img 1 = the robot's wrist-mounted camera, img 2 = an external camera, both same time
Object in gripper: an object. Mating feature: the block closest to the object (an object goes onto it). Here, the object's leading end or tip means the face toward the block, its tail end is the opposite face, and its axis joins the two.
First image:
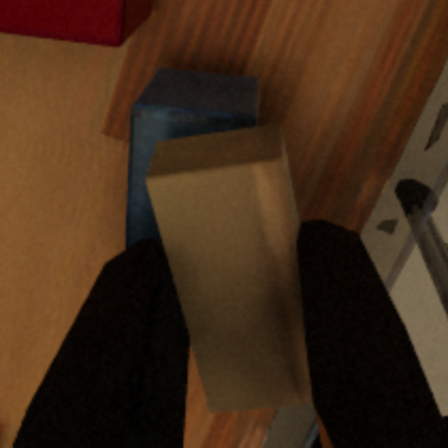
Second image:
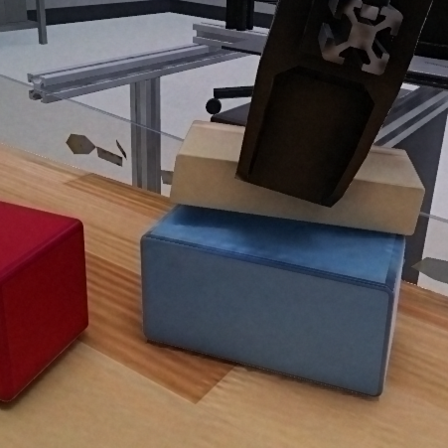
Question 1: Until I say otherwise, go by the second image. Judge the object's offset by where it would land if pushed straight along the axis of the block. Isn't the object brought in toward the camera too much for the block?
No
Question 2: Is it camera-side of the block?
No.
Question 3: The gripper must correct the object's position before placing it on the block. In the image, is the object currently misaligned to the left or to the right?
To the right
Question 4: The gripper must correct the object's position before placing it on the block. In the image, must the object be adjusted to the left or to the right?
To the left
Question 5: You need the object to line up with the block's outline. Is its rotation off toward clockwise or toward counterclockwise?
It's off toward counterclockwise.
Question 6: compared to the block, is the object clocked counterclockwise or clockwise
counterclockwise
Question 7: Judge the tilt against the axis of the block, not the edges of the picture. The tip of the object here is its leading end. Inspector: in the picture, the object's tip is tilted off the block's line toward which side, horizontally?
Left
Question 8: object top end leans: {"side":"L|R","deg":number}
{"side":"R","deg":4}
